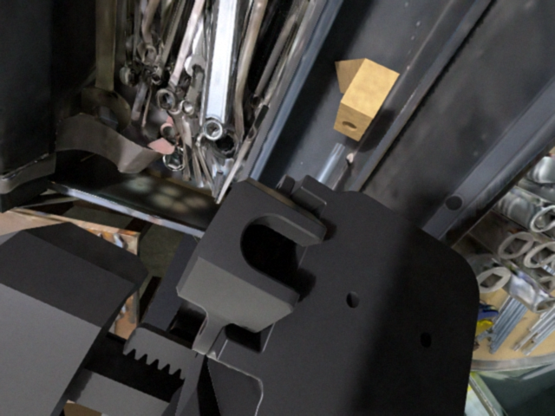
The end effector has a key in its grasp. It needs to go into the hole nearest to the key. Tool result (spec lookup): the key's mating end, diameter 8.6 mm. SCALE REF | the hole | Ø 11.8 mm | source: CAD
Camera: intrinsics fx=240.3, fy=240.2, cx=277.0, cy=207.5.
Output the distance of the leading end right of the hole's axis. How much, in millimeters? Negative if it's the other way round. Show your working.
Leading end at [341, 145], hole at [349, 126]
Gap along the axis ≈ 13.8 mm
Pushed straight in, it lands at [350, 128]
Its miss has a component of 2.2 px right
Scale that way ≈ 1.41 px/mm
Offset = 2.2 / 1.41 = 1.6 mm
Answer: 1.6

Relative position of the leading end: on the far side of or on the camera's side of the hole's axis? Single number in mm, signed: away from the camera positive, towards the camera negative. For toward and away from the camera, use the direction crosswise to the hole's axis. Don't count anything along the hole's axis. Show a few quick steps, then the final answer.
Leading end at [341, 145], hole at [349, 126]
Gap along the axis ≈ 13.8 mm
Pushed straight in, it lands at [350, 128]
Its miss has a component of 1.7 px away from the camera
Scale that way ≈ 0.57 px/mm
Offset = 1.7 / 0.57 = 3.0 mm
Answer: 3.0

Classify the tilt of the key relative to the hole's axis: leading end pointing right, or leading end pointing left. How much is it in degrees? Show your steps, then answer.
Leading end at [341, 145]
20 mm back along its center line: [327, 169]
If it were straight, that would be at [326, 169]
The difference has a component of 0.0 px right
At about 1.39 px/mm, that's 0.0 / 1.39 = 0.0 mm
Its back end leans asin(0.0 / 20) = 0° that way
Answer: 0°

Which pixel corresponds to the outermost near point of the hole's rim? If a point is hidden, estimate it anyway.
[351, 123]

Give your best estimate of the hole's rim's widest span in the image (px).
17

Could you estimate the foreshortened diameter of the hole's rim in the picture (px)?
7

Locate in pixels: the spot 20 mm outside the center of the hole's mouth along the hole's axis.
[335, 150]

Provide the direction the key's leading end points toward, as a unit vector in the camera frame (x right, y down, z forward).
[0.51, -0.86, 0.04]

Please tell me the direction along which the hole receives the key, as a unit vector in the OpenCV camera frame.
[0.50, -0.86, -0.04]
